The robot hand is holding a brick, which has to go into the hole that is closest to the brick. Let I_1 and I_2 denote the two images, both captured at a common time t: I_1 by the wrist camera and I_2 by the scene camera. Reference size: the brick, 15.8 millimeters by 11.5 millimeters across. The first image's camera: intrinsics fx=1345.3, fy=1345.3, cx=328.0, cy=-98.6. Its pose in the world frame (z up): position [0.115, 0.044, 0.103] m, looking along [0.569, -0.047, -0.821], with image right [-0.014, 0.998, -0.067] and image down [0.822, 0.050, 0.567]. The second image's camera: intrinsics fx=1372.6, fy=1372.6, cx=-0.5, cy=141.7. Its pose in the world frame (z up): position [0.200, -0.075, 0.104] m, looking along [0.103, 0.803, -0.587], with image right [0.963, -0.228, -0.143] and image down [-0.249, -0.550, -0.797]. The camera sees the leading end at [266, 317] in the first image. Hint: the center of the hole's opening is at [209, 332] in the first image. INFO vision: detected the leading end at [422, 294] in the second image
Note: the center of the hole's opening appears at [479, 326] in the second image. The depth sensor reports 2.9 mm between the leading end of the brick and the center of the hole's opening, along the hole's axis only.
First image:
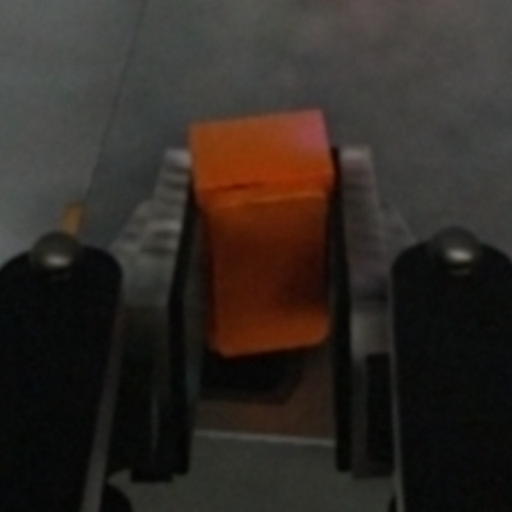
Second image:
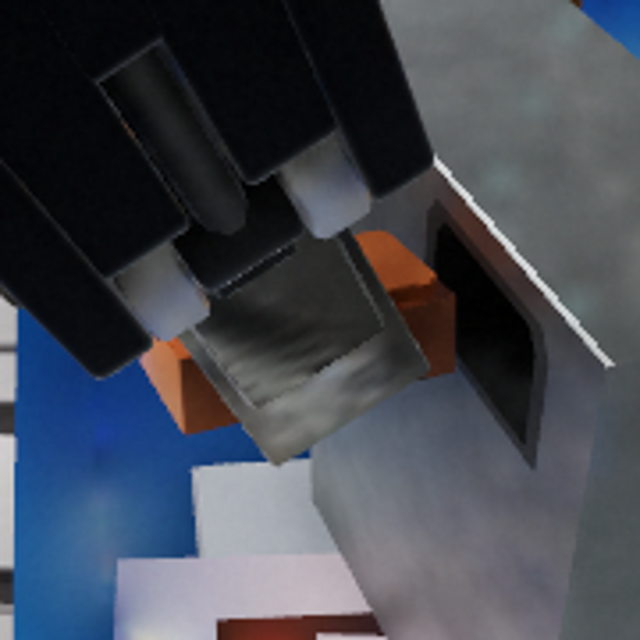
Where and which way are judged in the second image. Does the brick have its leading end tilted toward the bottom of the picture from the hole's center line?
Yes

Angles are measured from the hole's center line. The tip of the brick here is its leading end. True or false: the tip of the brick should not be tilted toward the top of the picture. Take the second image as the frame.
False

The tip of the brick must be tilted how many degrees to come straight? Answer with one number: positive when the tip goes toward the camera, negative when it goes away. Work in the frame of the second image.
+3°

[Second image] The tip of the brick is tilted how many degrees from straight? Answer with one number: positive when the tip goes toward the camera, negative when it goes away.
-3°

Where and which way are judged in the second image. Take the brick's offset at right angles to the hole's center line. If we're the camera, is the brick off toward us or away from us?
away from us

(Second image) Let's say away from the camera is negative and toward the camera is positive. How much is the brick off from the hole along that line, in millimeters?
-5.5 mm

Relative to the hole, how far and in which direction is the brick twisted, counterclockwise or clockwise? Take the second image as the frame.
It's twisted 14° counterclockwise.
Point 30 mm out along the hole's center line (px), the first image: [200, 169]
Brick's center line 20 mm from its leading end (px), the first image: [263, 219]
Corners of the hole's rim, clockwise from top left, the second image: [437, 212], [538, 336], [524, 446], [430, 317]
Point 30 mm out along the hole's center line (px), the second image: [221, 399]
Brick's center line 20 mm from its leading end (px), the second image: [257, 331]
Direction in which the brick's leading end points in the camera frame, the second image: [0.97, -0.19, 0.14]
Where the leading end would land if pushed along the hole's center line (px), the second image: [446, 287]
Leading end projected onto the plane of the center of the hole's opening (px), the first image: [267, 331]
